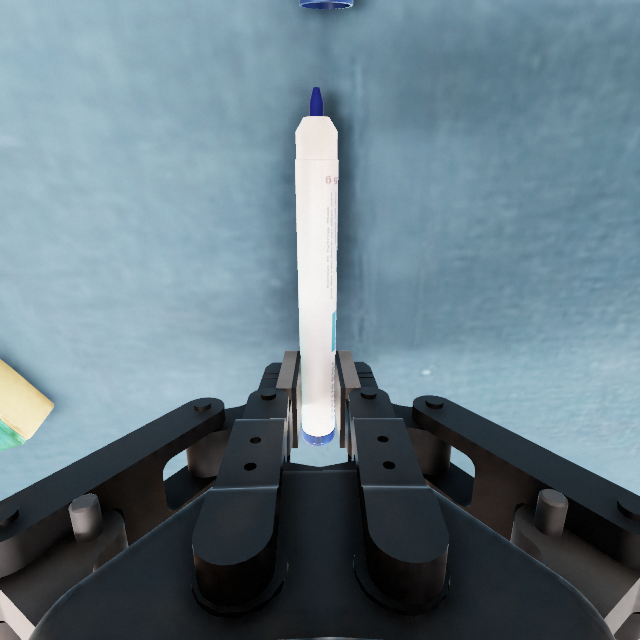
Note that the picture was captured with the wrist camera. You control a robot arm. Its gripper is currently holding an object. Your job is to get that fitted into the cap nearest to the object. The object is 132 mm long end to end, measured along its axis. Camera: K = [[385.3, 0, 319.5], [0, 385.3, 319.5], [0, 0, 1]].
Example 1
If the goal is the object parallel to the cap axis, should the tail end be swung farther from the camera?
yes
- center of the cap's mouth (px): (325, 5)
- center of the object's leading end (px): (316, 87)
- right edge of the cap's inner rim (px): (350, 5)
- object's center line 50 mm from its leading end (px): (317, 251)
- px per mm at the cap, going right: 3.6
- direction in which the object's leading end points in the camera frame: [0.00, -0.92, -0.39]
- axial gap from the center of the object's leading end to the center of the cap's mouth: 19.5 mm
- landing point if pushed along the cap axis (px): (316, 4)
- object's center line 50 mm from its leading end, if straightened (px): (316, 243)
